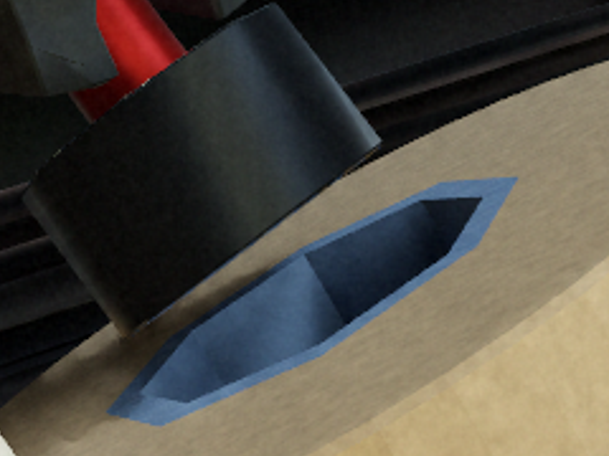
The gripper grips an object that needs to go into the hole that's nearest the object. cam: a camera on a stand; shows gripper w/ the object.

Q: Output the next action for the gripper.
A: Tilt the object's tail end 6° to the right and 11° nearer to the camera, pivoting on its leading end. Move the object 1.7 mm to the right and 7.4 mm nearer to the camera. Then guide it straight in.
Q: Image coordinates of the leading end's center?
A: (254, 242)
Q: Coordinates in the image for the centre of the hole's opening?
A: (311, 295)
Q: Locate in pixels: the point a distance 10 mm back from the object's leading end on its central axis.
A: (179, 142)
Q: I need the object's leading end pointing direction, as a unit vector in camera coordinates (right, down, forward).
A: [0.60, 0.79, -0.14]
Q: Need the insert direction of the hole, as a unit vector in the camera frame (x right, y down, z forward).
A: [0.50, 0.86, 0.04]
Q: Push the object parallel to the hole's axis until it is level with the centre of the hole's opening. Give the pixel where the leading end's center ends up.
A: (282, 289)
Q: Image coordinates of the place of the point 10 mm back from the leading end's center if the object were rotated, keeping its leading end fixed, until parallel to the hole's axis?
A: (191, 135)
